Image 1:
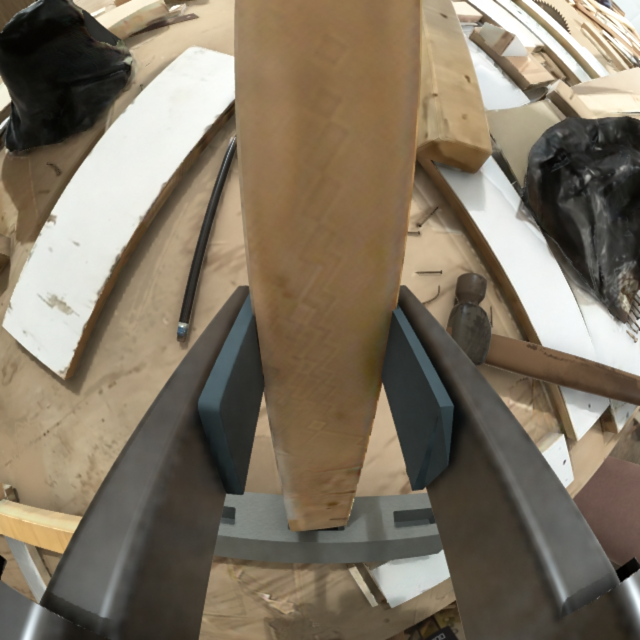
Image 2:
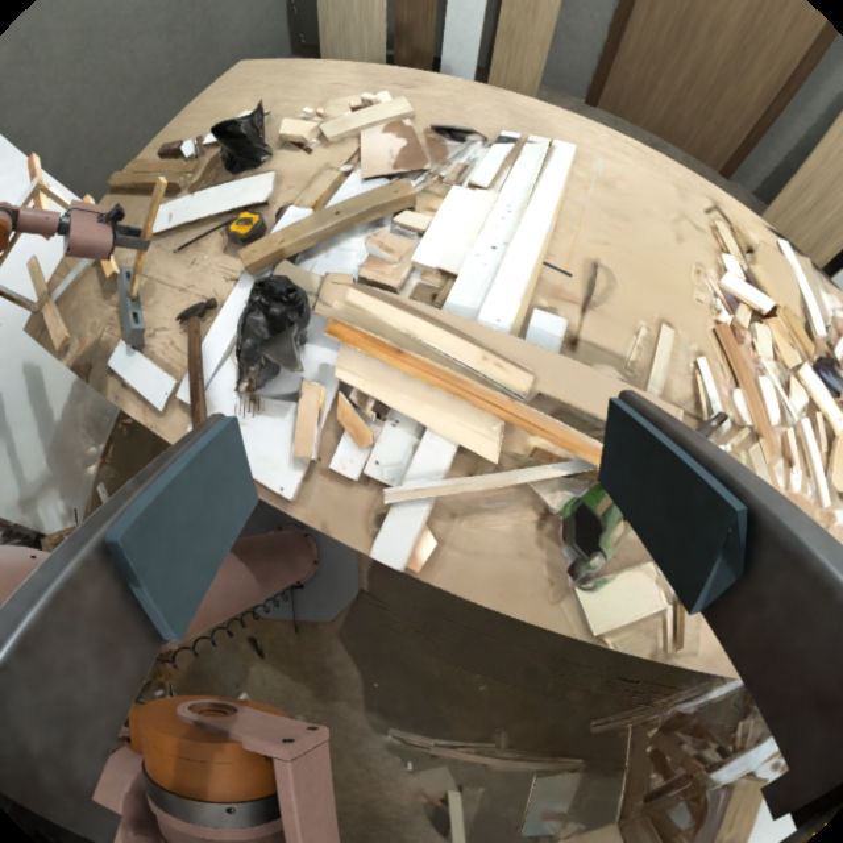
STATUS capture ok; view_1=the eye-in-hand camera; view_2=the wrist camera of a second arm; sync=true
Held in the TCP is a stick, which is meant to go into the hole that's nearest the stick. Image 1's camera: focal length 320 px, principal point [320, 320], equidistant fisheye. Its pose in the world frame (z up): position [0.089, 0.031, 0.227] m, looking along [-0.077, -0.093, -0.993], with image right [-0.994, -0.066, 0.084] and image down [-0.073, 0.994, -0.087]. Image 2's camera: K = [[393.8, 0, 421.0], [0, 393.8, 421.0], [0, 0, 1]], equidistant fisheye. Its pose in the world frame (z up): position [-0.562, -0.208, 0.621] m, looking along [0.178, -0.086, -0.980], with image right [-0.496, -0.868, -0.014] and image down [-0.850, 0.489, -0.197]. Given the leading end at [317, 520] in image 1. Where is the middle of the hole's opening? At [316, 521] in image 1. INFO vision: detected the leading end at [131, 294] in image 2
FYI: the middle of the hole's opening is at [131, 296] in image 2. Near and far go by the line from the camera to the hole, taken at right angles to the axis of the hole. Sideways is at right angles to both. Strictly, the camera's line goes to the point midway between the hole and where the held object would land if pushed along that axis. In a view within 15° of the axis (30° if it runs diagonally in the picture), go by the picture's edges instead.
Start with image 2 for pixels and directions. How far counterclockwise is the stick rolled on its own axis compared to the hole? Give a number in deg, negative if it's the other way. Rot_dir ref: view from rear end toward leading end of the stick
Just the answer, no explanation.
+6.5
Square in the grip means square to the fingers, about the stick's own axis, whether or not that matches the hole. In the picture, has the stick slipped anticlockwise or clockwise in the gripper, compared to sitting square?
anticlockwise
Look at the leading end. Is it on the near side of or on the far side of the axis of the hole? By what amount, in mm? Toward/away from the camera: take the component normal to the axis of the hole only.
1.0 mm to the near side
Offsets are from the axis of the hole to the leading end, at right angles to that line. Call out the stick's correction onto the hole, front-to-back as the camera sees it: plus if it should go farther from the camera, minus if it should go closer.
+1.0 mm
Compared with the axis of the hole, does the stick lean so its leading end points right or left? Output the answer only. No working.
Right
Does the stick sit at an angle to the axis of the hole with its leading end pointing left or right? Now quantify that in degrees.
8.3 degrees right
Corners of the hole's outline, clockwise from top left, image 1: [288, 511], [343, 513], [344, 530], [287, 529]
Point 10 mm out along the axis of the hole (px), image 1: [317, 514]
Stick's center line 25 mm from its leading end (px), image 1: [318, 506]
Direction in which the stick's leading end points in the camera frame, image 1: [-0.01, 0.80, 0.59]
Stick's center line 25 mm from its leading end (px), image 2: [133, 284]
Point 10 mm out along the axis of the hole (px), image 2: [133, 292]
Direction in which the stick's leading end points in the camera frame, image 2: [-0.59, 0.58, 0.57]
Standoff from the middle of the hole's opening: 5.5 mm
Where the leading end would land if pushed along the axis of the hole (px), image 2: [131, 296]
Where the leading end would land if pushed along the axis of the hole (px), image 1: [316, 524]
